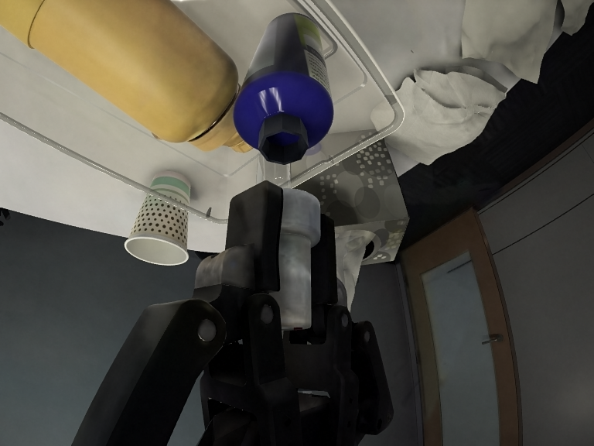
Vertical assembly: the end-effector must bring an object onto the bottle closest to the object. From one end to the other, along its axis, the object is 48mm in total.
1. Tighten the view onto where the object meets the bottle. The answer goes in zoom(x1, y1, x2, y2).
zoom(120, 70, 460, 410)
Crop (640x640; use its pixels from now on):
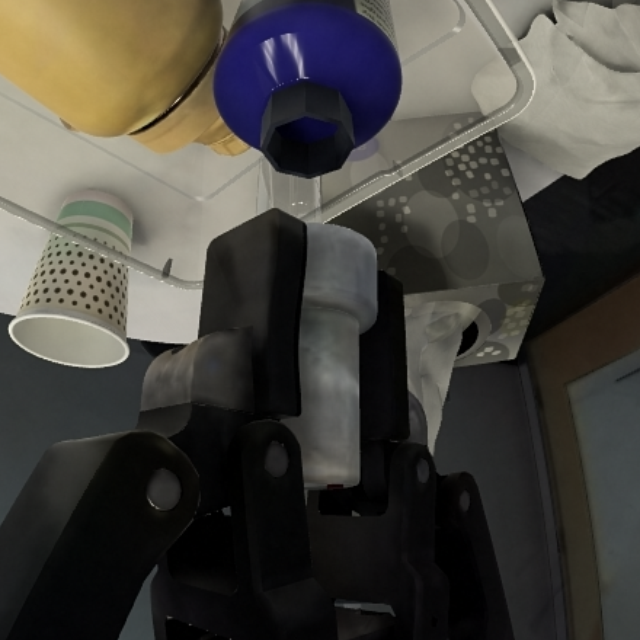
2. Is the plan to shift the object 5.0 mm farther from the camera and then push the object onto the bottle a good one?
No. That move goes the wrong way. Tilt the object's tail end 4° closer to the camera, pivoting on its leading end. Move the object 5.0 mm closer to the camera. Then slide it straight on.
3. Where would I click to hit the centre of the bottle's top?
(307, 147)
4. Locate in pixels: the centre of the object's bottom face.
(311, 257)
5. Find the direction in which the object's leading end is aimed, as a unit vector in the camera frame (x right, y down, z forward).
[-0.03, -0.90, 0.44]
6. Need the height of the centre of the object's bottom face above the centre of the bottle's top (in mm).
28.6 mm
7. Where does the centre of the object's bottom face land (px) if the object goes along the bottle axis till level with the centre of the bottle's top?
(308, 161)
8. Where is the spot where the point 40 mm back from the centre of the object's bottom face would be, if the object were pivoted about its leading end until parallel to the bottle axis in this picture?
(318, 443)
